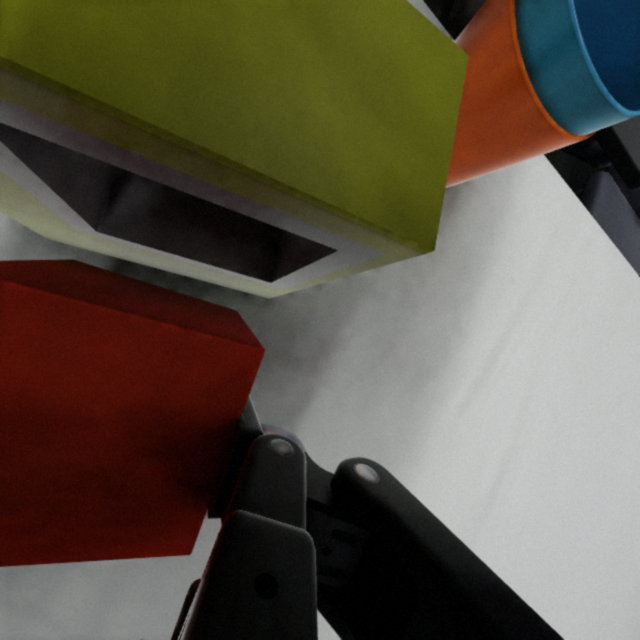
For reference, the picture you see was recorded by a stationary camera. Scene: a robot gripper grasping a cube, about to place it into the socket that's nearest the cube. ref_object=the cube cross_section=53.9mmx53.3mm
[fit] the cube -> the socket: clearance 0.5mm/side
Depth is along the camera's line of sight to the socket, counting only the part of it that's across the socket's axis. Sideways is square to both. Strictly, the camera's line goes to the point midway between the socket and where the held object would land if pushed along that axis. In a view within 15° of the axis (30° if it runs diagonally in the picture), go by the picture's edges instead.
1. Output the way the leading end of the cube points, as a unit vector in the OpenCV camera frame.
[0.35, -0.94, -0.06]

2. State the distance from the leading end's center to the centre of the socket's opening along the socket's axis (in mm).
16.0

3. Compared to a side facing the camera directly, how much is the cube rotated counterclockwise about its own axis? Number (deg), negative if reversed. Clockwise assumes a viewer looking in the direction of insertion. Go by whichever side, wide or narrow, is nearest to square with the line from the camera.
5

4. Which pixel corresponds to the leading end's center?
[153, 297]

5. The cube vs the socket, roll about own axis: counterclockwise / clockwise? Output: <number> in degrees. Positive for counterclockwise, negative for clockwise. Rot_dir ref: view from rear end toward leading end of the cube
-2

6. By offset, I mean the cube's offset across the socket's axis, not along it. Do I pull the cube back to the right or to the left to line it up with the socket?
right

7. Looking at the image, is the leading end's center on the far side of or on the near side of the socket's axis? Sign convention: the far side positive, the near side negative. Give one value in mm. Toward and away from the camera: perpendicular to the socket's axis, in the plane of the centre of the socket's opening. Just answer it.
12.3

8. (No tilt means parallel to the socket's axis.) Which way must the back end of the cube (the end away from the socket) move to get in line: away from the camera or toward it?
Toward it

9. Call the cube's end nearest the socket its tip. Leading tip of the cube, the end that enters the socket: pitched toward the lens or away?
Toward the lens

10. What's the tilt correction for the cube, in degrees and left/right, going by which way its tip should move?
3° left

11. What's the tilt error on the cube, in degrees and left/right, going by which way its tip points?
3° right

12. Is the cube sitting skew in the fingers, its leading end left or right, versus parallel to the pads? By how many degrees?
1 degree right

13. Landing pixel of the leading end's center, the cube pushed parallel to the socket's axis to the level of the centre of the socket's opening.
[168, 242]

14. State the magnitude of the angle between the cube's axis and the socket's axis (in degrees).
12
